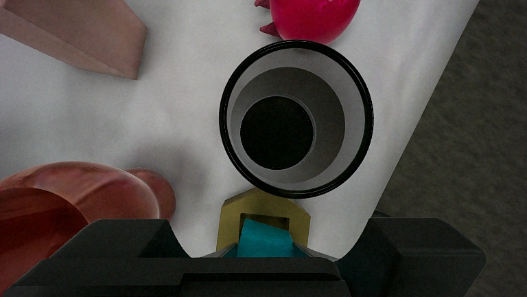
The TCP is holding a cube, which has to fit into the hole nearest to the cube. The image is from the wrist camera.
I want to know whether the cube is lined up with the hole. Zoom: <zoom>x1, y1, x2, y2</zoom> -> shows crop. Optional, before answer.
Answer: <zoom>200, 177, 320, 297</zoom>
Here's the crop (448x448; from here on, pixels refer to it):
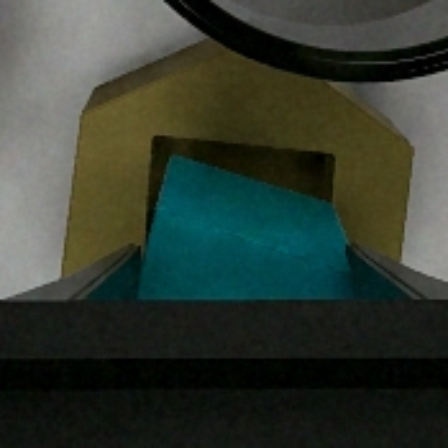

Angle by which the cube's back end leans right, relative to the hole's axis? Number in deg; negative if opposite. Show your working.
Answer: Leading end at (233, 254)
20 mm back along its center line: (235, 295)
If it were straight, that would be at (237, 302)
The difference has a component of 1.3 px left
At about 4.47 px/mm, that's 1.3 / 4.47 = 0.3 mm
Its back end leans asin(0.3 / 20) = 1° that way, so its leading end points right
Answer: -1

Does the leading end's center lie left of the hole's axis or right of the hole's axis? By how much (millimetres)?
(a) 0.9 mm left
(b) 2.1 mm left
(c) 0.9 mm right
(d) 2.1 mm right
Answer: b

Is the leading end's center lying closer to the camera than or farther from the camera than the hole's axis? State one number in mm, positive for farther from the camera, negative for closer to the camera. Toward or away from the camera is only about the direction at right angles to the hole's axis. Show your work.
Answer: Leading end at (233, 254), hole at (238, 229)
Gap along the axis ≈ 3.4 mm
Pushed straight in, it lands at (232, 247)
Its miss has a component of 17.5 px farther from the camera
Scale that way ≈ 3.85 px/mm
Offset = 17.5 / 3.85 = 4.5 mm
Answer: 4.5

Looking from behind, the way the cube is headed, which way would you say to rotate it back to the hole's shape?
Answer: Counterclockwise.

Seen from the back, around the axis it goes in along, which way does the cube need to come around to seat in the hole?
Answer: Counterclockwise

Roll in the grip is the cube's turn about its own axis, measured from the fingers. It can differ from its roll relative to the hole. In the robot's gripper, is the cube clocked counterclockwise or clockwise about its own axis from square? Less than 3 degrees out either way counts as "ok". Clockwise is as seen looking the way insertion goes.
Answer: Clockwise
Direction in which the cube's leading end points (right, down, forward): [-0.04, 0.08, 1.00]
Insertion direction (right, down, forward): [-0.06, 0.00, 1.00]
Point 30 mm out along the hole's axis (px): (247, 297)
